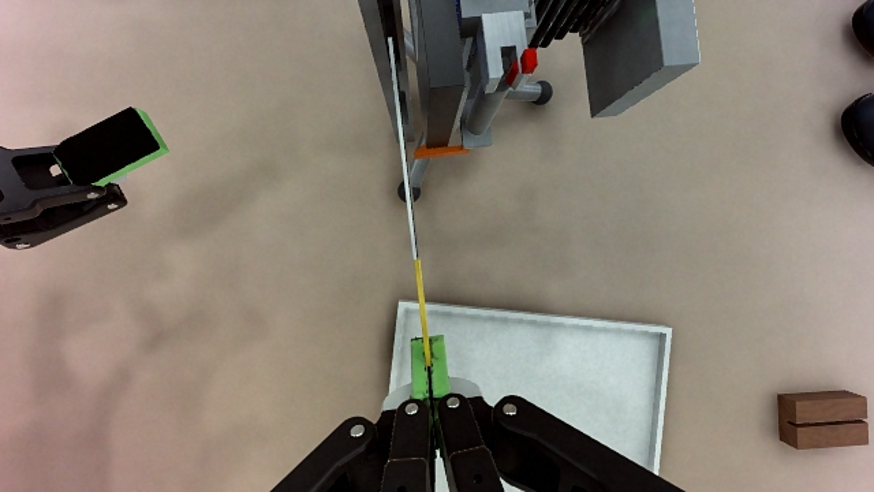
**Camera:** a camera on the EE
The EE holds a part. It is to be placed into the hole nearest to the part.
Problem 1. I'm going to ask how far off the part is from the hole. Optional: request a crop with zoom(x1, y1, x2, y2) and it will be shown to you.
zoom(180, 0, 670, 490)
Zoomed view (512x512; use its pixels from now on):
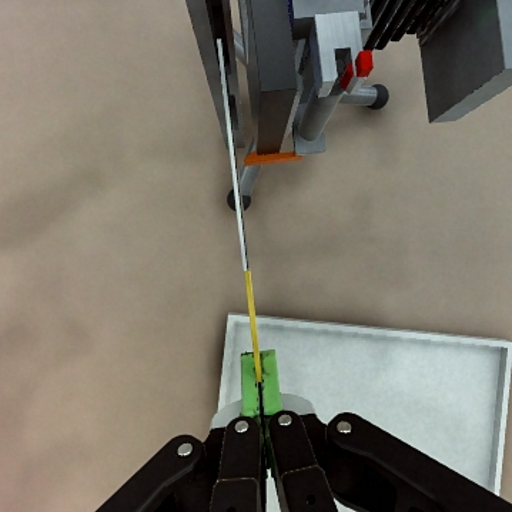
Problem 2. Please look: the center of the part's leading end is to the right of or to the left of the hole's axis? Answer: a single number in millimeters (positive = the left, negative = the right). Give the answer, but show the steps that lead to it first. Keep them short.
Leading end at (225, 76), hole at (220, 41)
Gap along the axis ≈ 14.8 mm
Pushed straight in, it lands at (221, 44)
Its miss has a component of 0.5 px to the right
Scale that way ≈ 2.24 px/mm
Offset = 0.5 / 2.24 = 0.2 mm
=> -0.2
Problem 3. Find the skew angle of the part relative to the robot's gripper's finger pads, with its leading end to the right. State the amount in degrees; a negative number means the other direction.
0
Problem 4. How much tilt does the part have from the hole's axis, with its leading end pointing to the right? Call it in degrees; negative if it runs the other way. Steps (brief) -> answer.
Leading end at (225, 76)
50 mm back along its center line: (237, 186)
If it were straight, that would be at (239, 186)
The difference has a component of 1.2 px to the left
At about 2.23 px/mm, that's 1.2 / 2.23 = 0.5 mm
Its back end leans asin(0.5 / 50) = 1° that way, so its leading end points to the right
=> 1
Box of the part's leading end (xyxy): [216, 38, 231, 104]
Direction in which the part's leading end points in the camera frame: [-0.11, -0.99, 0.02]
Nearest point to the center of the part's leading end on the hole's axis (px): (224, 74)
